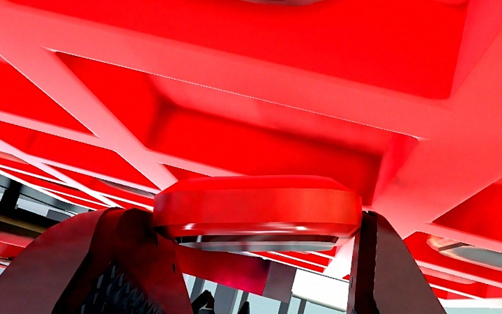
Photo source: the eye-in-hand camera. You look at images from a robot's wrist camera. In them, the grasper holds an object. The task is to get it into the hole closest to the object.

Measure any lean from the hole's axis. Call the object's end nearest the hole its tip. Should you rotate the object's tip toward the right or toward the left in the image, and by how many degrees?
Toward the right, 16°

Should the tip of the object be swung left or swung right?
It should be swung right.

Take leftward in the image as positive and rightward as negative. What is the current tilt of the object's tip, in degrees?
16°

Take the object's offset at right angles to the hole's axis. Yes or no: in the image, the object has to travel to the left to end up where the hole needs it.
Yes
